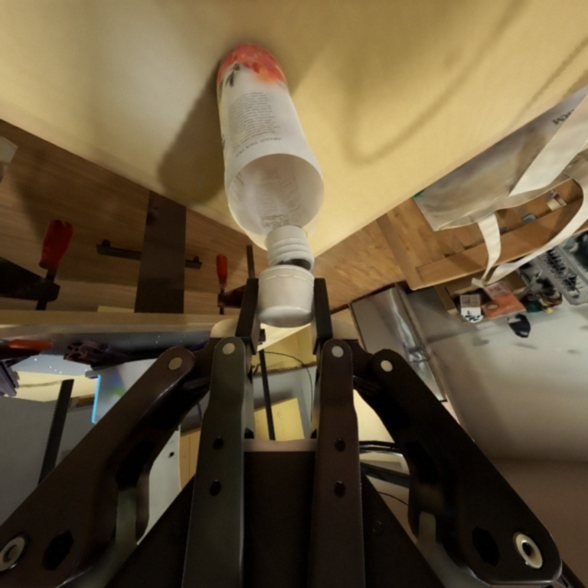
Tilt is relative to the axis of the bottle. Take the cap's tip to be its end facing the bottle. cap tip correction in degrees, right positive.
-11
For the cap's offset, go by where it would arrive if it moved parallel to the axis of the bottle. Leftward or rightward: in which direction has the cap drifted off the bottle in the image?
Leftward
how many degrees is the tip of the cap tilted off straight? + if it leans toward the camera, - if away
-6°
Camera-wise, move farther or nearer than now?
Nearer
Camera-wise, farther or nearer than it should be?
Farther
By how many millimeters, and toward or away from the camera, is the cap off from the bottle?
2.4 mm away from the camera.
